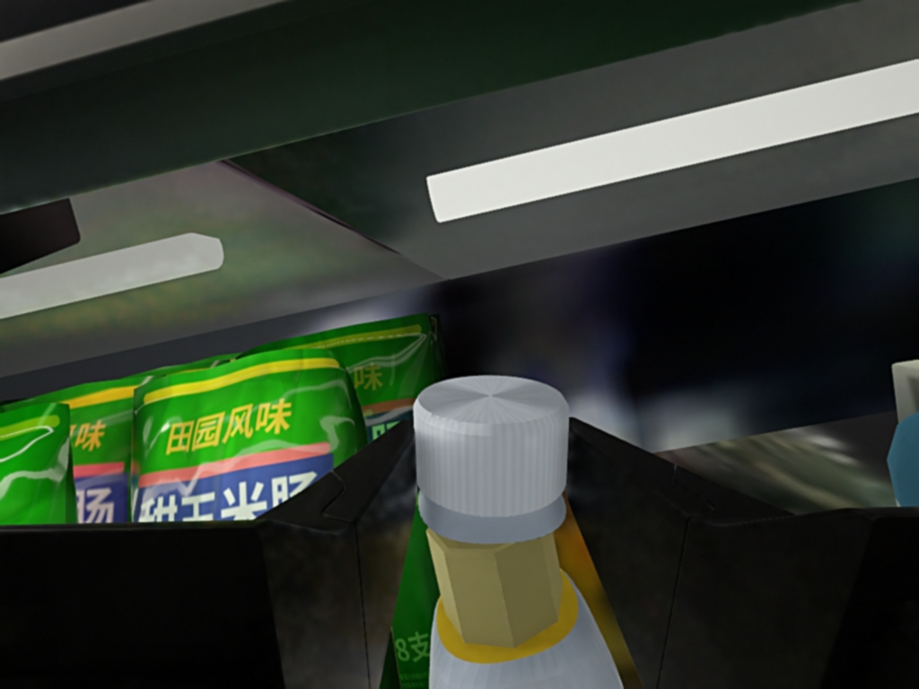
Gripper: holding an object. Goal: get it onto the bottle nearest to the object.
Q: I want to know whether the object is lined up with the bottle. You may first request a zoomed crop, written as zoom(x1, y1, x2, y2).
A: zoom(380, 310, 640, 570)
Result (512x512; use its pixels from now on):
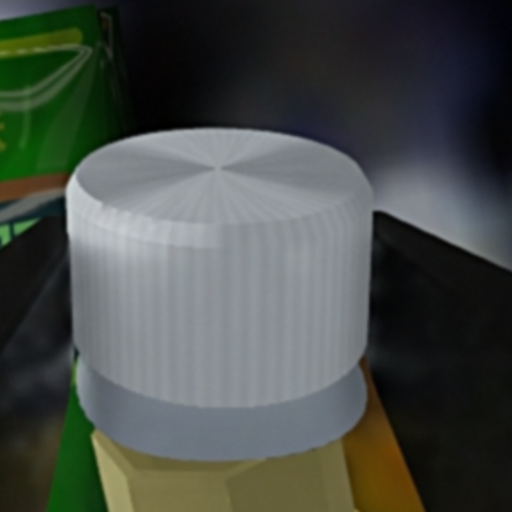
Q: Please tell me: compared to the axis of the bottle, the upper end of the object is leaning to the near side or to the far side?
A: Near side
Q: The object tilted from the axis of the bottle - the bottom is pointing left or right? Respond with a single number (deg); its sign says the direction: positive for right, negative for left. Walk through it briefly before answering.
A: Bottom at (217, 365)
20 mm back along its center line: (217, 218)
If it were straight, that would be at (185, 215)
The difference has a component of 30.2 px right
At about 8.04 px/mm, that's 30.2 / 8.04 = 3.8 mm
Its upper end leans asin(3.8 / 20) = 11° that way, so its bottom points left
Answer: -11
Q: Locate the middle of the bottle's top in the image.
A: (211, 407)
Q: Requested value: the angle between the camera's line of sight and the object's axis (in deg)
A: 58°
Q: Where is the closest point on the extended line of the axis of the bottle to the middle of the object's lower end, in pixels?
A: (202, 366)
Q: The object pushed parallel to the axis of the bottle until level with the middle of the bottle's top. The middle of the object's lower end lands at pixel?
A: (226, 406)
